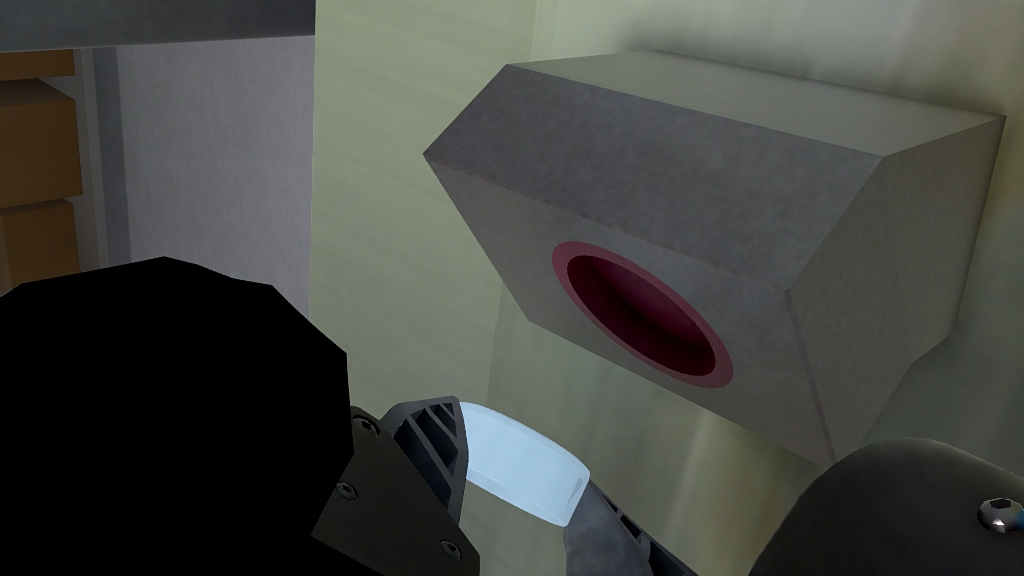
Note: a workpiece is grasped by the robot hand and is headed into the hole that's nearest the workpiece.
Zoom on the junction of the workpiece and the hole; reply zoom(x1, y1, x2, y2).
zoom(430, 176, 830, 576)
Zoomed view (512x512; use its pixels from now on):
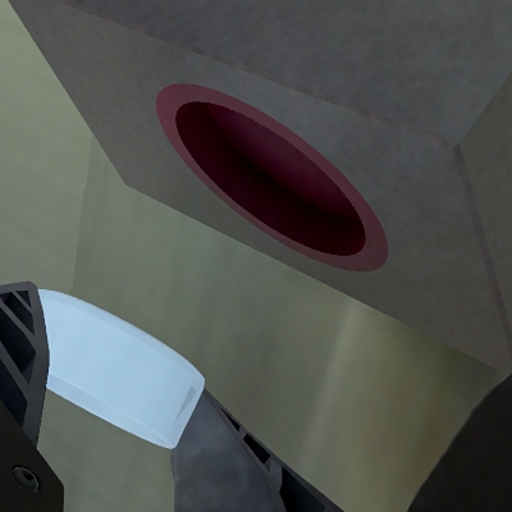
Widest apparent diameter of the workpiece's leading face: 194 px
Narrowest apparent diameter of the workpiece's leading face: 28 px
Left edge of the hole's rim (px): (176, 111)
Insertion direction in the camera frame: [0.62, -0.73, 0.29]
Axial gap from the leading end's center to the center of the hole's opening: 30.4 mm
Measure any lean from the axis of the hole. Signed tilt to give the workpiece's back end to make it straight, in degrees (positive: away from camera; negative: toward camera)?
-2°
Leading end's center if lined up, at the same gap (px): (150, 330)
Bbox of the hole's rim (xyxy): [175, 101, 365, 255]
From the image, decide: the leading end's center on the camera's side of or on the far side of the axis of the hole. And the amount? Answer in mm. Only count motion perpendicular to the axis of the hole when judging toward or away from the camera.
18.1 mm to the far side
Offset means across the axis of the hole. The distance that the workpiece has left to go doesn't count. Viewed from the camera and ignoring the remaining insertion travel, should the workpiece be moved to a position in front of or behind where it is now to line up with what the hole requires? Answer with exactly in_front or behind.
in_front
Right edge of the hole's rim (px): (359, 251)
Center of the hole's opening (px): (267, 180)
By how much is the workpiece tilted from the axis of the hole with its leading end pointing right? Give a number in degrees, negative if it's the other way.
-10
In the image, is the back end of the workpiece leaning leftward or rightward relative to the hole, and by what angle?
Rightward, 10°
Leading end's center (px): (120, 333)
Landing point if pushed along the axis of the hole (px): (228, 196)
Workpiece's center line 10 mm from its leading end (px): (92, 387)
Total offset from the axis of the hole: 18.4 mm
